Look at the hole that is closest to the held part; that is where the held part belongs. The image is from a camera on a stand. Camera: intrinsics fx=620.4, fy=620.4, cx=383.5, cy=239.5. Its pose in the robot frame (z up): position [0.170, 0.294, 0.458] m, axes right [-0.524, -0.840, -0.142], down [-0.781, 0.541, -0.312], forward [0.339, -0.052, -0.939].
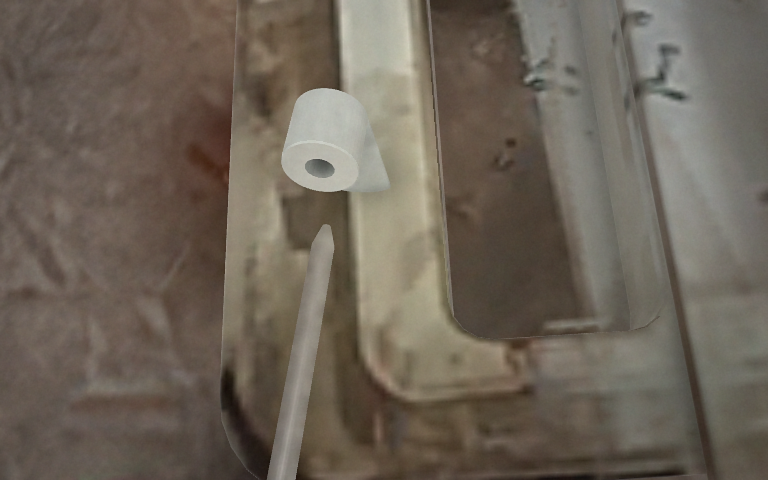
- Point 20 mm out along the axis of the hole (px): [304, 240]
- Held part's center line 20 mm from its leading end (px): [313, 299]
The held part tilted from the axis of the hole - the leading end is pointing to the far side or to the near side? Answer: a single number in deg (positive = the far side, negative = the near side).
0
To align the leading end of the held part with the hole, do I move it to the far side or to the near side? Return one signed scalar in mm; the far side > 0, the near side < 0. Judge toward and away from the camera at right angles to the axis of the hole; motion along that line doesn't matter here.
-8
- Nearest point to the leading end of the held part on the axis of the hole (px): [312, 203]
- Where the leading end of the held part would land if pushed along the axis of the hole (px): [333, 190]
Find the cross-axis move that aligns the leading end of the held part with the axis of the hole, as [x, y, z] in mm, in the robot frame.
[2.7, 0.1, 8.4]
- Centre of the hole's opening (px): [319, 168]
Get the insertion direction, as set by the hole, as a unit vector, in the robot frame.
[0.78, -0.58, -0.24]
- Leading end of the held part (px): [326, 224]
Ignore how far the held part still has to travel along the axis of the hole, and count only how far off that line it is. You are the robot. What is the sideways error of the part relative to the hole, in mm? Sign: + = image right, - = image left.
+4 mm
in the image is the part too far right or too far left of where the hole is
too far right
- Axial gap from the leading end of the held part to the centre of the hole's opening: 10 mm
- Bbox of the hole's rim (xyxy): [304, 158, 334, 177]
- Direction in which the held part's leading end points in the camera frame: [0.10, -0.85, 0.52]
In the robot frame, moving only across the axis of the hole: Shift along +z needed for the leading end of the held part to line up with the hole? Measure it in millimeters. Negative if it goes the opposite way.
8
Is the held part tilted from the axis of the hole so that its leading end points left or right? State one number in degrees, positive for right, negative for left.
0
